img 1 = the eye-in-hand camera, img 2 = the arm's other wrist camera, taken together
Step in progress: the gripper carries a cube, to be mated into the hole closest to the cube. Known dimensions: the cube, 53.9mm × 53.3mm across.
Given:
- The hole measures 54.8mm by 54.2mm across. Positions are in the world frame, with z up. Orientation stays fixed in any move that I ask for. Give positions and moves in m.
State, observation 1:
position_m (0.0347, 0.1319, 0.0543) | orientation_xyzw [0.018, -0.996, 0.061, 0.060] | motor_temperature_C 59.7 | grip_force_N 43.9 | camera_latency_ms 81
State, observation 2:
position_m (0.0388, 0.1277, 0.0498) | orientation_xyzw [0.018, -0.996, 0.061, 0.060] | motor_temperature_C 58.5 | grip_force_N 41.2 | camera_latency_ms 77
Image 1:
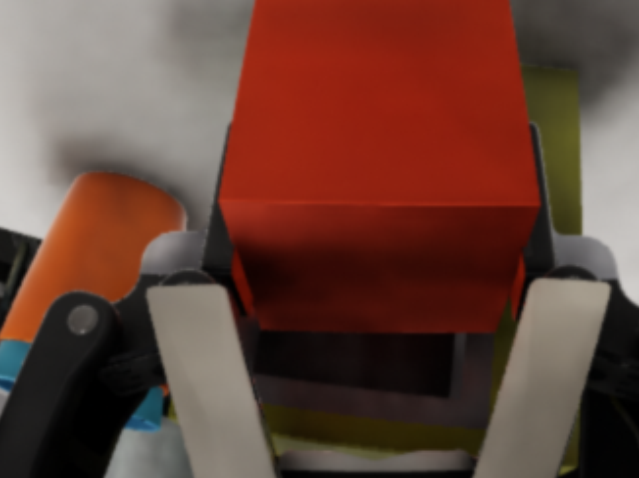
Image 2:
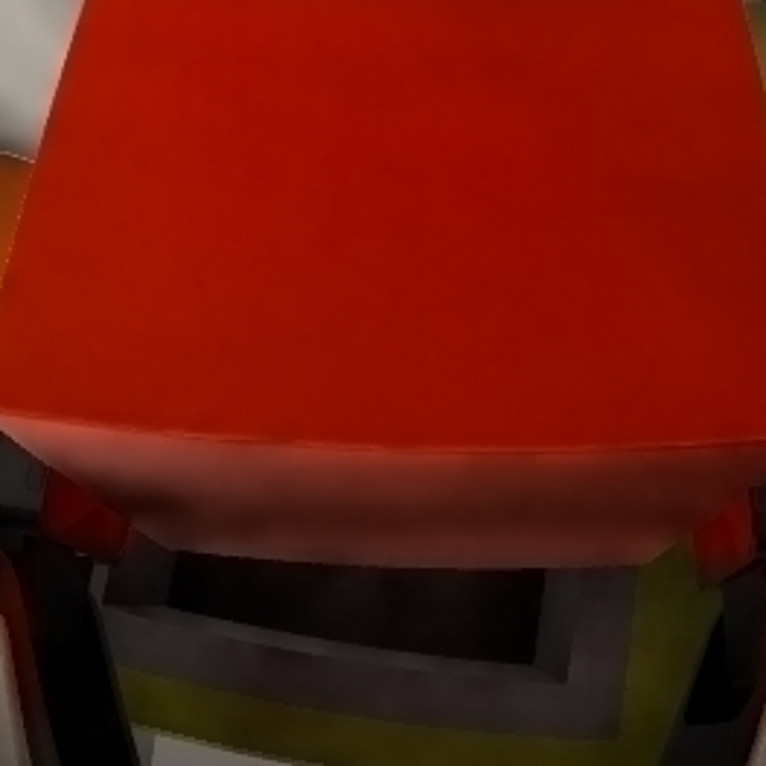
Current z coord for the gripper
0.0498
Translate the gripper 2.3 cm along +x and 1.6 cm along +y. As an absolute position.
(0.0618, 0.1437, 0.0498)
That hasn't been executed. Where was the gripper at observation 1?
(0.0347, 0.1319, 0.0543)
